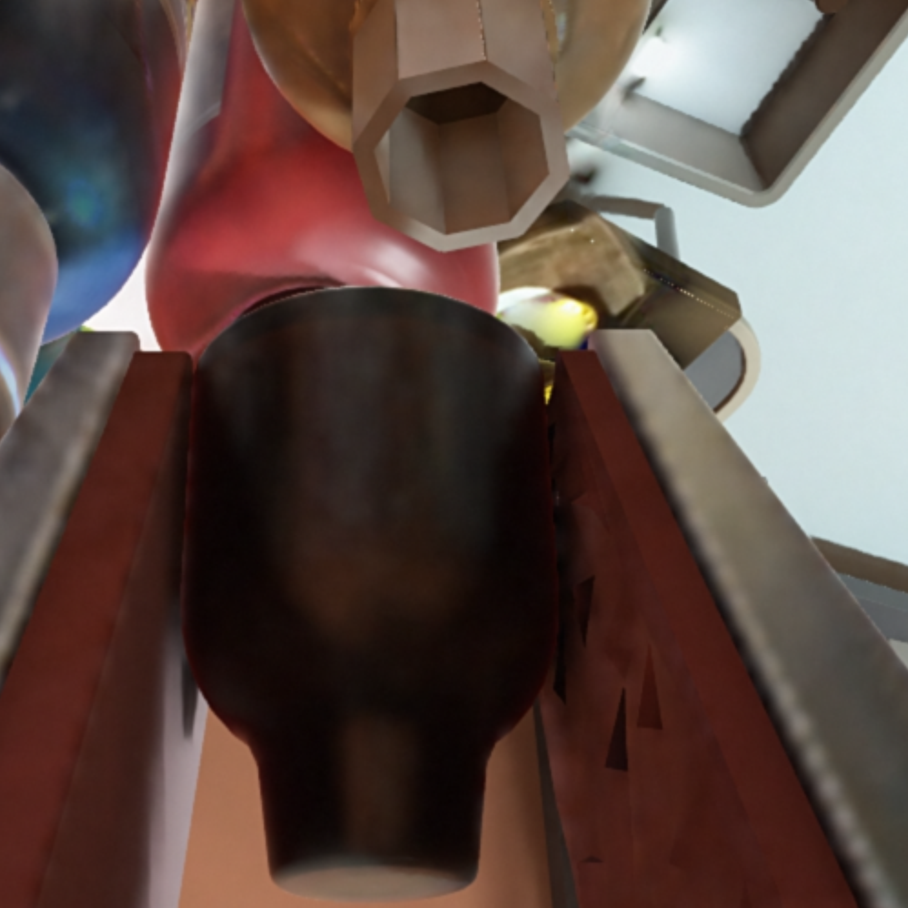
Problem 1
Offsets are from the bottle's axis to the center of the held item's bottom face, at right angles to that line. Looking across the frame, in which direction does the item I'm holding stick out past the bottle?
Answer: To the left.

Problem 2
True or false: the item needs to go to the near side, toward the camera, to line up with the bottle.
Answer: False

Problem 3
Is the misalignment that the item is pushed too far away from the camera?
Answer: No

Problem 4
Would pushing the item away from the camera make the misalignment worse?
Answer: No

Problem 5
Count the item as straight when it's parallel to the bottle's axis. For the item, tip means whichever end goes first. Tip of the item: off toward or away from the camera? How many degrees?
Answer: Toward, 14.0°
